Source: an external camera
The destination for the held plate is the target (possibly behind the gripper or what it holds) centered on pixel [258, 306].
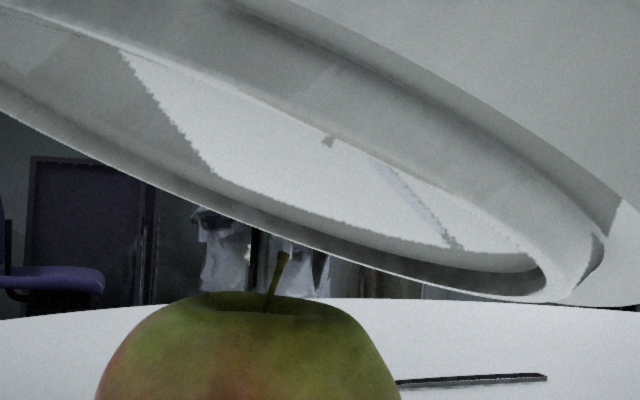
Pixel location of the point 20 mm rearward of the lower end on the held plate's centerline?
(266, 104)
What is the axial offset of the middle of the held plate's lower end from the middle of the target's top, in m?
0.0257
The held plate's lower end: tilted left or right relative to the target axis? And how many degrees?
18.6 degrees left
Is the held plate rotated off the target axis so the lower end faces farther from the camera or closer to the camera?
closer
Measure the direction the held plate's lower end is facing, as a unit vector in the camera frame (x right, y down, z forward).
[-0.36, 0.92, -0.17]
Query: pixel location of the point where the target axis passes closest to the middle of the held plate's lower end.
(264, 189)
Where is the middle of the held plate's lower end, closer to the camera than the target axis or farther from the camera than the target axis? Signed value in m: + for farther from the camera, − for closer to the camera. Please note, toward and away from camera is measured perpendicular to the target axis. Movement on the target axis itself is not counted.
-0.0022
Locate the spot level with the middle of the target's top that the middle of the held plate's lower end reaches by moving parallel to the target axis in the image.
(224, 306)
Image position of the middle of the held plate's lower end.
(232, 187)
